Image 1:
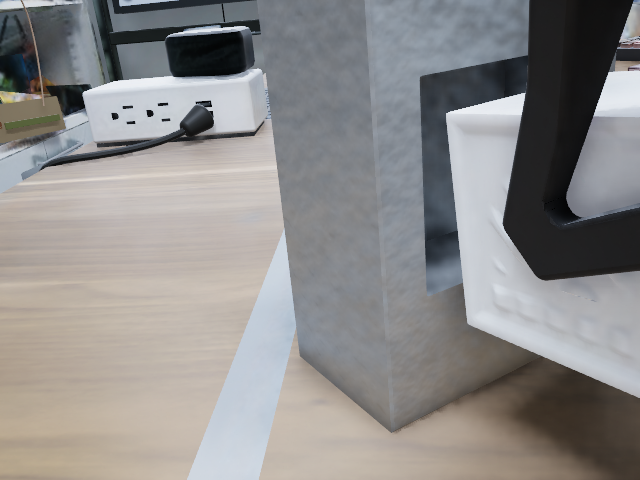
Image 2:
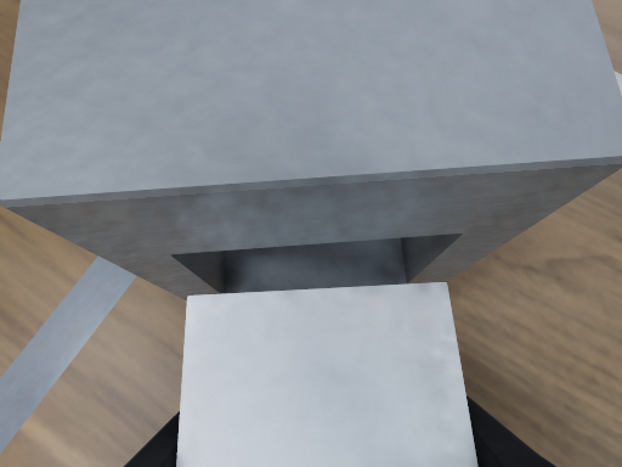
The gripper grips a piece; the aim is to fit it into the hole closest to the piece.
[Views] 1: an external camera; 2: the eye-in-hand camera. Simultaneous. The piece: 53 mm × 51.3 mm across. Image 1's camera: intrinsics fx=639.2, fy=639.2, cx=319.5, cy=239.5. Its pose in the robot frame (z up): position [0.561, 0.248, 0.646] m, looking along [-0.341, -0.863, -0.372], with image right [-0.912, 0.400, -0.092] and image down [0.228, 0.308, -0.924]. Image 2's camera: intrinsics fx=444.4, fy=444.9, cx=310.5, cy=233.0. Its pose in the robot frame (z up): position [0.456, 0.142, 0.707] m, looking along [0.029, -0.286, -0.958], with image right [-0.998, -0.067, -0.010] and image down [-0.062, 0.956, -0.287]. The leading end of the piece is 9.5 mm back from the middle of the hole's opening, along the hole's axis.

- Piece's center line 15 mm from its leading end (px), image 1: (587, 203)
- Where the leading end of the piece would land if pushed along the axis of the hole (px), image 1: (507, 187)
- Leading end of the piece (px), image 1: (536, 194)
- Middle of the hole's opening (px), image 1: (508, 168)
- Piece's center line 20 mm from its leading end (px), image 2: (323, 396)

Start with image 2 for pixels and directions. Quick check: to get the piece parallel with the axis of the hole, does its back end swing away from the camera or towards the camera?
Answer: Away

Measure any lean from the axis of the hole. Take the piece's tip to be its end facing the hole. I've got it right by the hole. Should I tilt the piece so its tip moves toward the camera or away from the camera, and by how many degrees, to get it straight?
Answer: Tip toward the camera, 6°
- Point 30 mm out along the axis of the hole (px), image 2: (326, 399)
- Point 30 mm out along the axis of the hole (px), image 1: (612, 193)
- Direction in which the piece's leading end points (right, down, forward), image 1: [-0.49, -0.18, 0.85]
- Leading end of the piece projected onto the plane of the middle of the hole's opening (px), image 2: (315, 276)
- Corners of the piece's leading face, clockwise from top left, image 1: (443, 112), (604, 71), (609, 259), (465, 324)
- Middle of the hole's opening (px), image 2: (316, 272)

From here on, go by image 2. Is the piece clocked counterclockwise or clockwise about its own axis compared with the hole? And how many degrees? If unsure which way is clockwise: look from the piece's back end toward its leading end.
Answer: 1° counterclockwise
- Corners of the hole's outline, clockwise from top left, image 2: (169, 254), (463, 233), (407, 284), (225, 297)

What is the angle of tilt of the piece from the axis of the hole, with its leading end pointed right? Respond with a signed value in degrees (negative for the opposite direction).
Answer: 1

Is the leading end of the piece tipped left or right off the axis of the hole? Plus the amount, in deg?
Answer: 1° right
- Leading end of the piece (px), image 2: (318, 313)

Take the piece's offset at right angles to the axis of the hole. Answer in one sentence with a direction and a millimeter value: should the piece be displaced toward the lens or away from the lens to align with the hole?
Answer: It should be displaced 5.0 mm toward the lens.
